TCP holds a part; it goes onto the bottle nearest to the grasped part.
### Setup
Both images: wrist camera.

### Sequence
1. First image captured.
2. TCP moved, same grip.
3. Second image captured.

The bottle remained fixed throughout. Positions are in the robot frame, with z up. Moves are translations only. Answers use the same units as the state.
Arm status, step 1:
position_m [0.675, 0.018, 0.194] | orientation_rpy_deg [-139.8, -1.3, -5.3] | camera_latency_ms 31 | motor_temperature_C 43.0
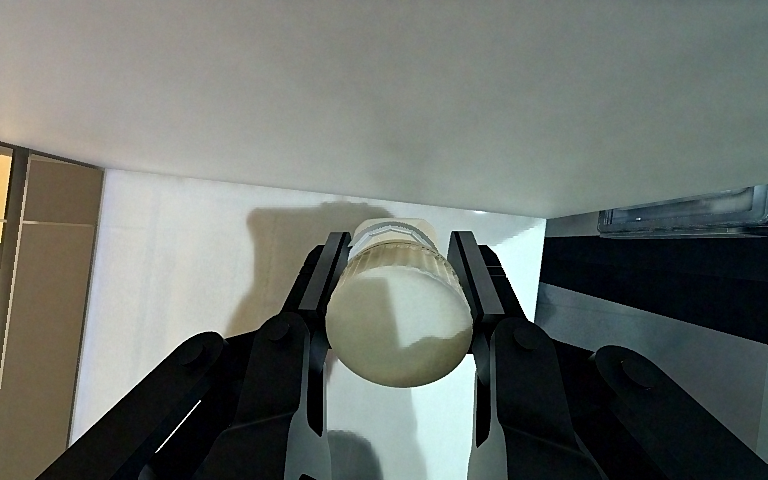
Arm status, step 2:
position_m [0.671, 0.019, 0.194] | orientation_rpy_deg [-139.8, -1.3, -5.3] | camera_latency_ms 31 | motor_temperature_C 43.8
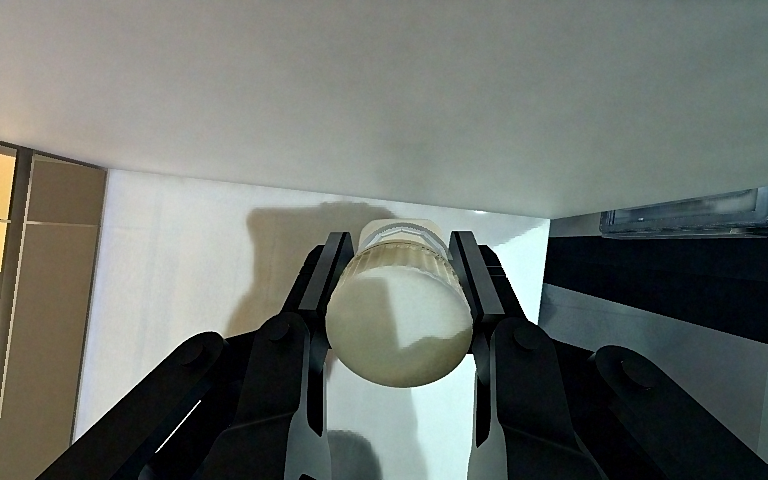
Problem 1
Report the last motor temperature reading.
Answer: 43.8 C
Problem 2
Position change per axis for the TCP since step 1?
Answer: [-0.004, 0.001, 0.000]
